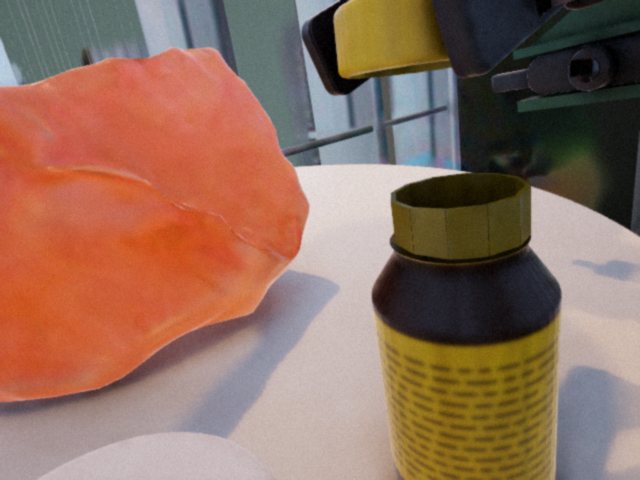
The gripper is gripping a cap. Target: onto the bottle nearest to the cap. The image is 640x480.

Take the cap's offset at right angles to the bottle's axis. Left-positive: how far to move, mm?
-7.1 mm
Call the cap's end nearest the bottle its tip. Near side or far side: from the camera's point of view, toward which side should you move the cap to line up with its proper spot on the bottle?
Near side
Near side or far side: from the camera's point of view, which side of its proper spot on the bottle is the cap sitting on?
Far side
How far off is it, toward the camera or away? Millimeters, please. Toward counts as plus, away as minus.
-4.2 mm
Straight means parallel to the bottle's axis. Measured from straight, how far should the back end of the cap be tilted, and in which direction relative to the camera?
4°, toward the camera
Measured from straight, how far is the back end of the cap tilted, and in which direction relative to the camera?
4°, away from the camera
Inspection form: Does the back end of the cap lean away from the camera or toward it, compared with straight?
The back end leans 4° away from the camera.
